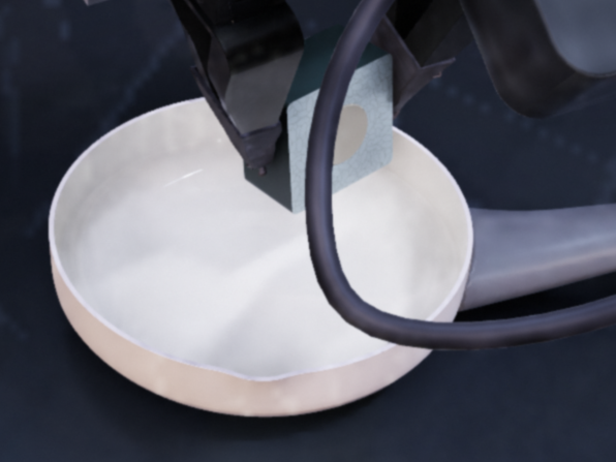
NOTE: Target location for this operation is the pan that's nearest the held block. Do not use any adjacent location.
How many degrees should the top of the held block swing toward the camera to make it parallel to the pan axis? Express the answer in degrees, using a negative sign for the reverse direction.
+2

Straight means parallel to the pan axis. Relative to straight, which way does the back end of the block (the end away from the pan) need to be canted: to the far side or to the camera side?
Camera side

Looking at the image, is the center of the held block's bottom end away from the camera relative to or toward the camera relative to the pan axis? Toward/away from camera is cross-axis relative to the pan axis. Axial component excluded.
Away

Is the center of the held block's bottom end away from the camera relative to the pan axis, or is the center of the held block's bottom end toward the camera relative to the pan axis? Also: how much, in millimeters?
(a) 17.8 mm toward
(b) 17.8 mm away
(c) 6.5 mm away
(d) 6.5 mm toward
b

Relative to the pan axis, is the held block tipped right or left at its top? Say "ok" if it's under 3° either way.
Left

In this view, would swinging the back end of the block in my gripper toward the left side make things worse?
Yes

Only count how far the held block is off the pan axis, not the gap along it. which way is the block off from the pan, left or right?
right

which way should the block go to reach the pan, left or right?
left

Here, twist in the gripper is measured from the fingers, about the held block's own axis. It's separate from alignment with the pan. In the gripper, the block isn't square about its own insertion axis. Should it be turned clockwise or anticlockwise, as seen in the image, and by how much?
clockwise, 9°

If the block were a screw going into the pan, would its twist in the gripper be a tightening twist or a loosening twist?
It would be a loosening twist of 9 degrees.

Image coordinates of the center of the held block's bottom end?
x=319, y=172

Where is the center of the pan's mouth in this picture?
x=257, y=221

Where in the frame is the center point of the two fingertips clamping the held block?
x=316, y=137

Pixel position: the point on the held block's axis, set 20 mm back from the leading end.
x=316, y=113

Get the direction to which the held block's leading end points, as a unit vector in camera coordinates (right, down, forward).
[0.04, 0.78, 0.63]

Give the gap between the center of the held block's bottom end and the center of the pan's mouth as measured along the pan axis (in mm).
4.2

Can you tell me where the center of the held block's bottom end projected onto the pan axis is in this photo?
x=258, y=209

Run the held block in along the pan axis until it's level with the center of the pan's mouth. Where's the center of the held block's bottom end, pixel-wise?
x=318, y=183
